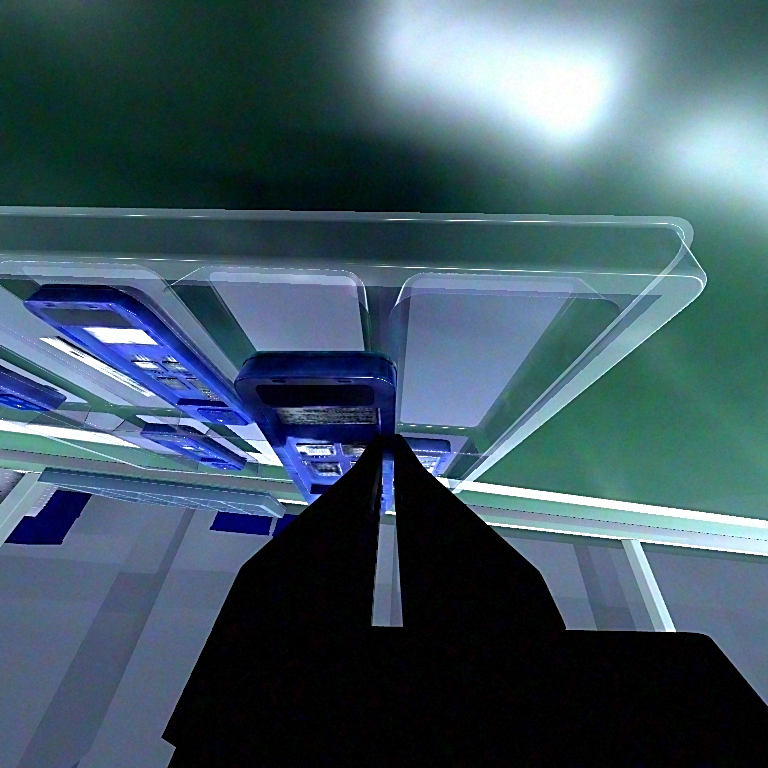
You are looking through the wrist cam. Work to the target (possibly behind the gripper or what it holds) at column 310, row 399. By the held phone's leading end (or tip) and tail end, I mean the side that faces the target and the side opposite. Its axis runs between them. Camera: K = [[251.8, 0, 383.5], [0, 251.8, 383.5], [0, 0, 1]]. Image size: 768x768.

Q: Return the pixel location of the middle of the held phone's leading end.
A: (346, 445)
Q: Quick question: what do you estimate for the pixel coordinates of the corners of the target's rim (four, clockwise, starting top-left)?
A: (141, 284), (368, 292), (381, 447), (287, 441)
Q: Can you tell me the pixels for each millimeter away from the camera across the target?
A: 0.7
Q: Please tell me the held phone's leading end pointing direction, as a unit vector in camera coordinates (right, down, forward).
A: [0.01, -0.72, 0.70]
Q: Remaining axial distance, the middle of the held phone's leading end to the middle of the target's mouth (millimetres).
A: 28.9 mm
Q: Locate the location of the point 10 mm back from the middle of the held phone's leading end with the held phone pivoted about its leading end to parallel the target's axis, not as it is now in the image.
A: (343, 464)
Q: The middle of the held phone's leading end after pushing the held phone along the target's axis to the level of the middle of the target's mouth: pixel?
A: (354, 398)
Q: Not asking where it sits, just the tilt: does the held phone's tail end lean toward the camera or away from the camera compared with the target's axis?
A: toward
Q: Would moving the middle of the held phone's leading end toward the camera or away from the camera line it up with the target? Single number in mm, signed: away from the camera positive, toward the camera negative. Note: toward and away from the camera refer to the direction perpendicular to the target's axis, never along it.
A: 12.7
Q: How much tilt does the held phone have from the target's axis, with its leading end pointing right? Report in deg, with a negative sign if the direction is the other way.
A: -1
